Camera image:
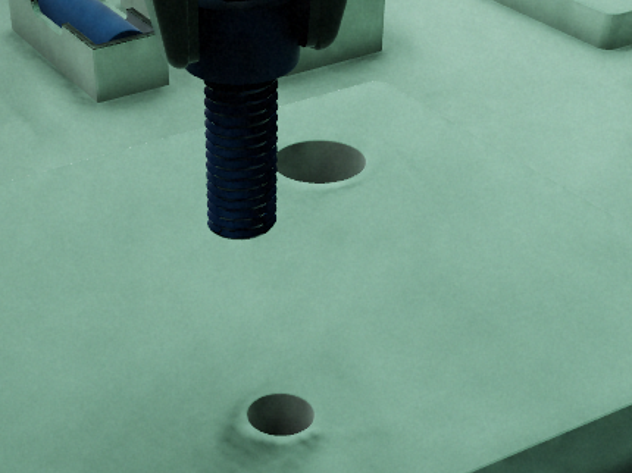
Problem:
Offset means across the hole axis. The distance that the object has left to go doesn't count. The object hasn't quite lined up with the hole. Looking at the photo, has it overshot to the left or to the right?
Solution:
It has overshot to the left.
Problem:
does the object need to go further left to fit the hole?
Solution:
no
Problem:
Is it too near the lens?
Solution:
Yes
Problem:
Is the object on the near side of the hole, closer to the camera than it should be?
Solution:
Yes
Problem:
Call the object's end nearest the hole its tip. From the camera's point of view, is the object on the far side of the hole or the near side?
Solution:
The near side
